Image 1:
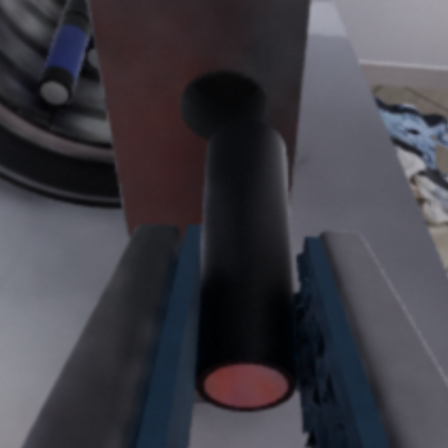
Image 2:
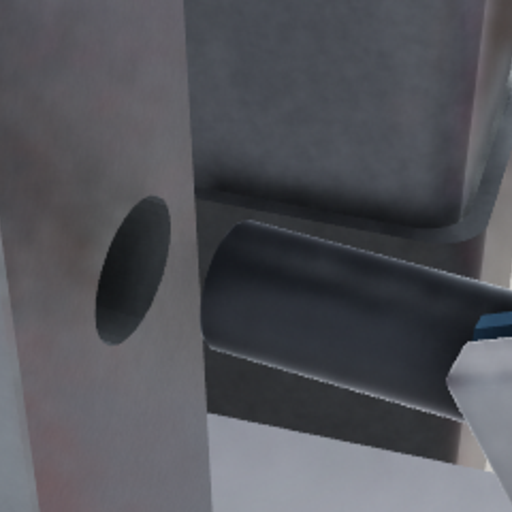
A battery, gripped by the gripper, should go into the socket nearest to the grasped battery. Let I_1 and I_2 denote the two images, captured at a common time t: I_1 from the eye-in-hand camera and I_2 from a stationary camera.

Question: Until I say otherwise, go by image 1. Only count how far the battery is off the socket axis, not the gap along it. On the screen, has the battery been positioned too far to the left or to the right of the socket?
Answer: It has been positioned too far to the right.
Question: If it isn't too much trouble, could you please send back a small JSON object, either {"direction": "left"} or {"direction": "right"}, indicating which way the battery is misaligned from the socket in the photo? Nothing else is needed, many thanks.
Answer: {"direction": "right"}
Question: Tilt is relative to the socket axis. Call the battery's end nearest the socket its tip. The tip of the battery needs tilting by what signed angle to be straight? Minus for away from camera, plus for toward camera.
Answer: +2°
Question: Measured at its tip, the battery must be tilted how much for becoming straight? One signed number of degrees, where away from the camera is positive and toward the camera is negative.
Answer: -2°
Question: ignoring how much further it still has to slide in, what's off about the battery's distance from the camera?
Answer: it's too far
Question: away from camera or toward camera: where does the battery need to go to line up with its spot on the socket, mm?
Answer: toward camera, 2 mm
